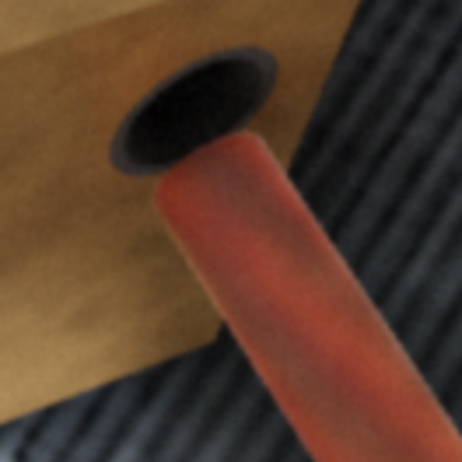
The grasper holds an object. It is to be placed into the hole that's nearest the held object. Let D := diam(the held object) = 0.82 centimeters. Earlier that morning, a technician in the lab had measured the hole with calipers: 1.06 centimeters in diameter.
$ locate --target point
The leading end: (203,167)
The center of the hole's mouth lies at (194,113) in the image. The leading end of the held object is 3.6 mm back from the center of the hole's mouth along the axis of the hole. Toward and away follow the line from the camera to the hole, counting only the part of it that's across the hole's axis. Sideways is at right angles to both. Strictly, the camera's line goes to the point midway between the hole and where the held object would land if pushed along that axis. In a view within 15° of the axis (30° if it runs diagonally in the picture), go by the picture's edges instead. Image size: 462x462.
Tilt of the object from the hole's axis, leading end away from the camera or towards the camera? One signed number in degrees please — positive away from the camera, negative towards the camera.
-7
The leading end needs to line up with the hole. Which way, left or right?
Right
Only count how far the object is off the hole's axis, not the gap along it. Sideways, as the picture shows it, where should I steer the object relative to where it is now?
Further right
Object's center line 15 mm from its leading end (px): (331,363)
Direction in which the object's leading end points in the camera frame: [-0.44, -0.78, 0.45]
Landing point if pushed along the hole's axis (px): (174,126)
